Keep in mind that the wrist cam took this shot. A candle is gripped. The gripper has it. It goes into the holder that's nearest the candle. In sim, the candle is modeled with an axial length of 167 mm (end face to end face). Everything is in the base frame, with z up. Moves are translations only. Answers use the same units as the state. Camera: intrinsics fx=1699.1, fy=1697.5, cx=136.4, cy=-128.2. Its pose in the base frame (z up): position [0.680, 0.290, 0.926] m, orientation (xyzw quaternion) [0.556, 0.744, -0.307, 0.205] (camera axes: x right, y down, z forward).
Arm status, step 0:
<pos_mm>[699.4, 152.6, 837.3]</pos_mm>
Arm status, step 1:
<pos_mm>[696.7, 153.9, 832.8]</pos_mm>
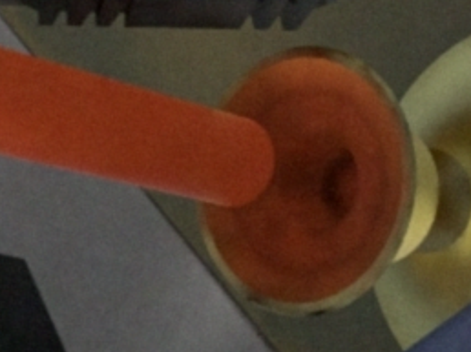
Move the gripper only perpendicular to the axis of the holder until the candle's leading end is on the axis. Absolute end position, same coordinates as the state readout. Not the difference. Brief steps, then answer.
Now at [696.7, 153.9, 832.8]
Move by [-0.2, 4.9, 0.0]
x: 696.7 - 0.2 = 696.5
y: 153.9 + 4.9 = 158.8
z: 832.8 + 0.0 = 832.8
Answer: [696.5, 158.8, 832.8]
